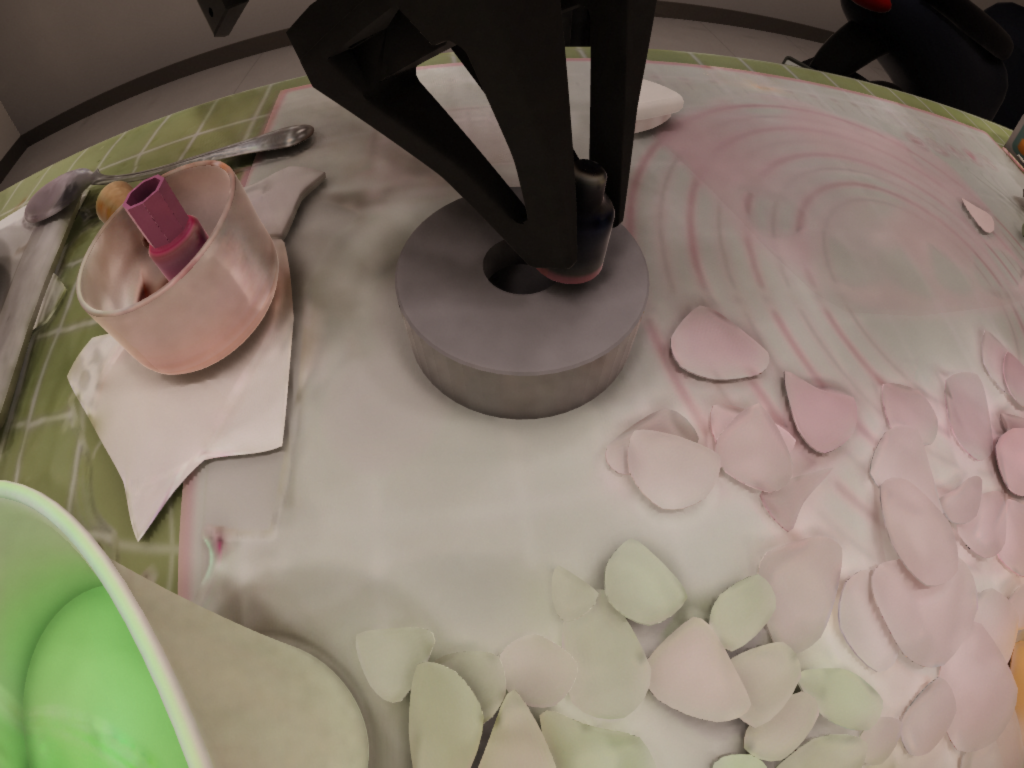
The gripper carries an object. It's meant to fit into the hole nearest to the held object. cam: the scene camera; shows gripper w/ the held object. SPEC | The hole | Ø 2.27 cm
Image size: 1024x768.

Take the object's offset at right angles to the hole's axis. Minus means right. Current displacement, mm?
-12.1 mm
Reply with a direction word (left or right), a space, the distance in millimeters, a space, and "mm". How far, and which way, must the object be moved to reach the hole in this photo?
left 12.1 mm
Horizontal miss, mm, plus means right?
12.1 mm
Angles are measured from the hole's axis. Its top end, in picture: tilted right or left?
right
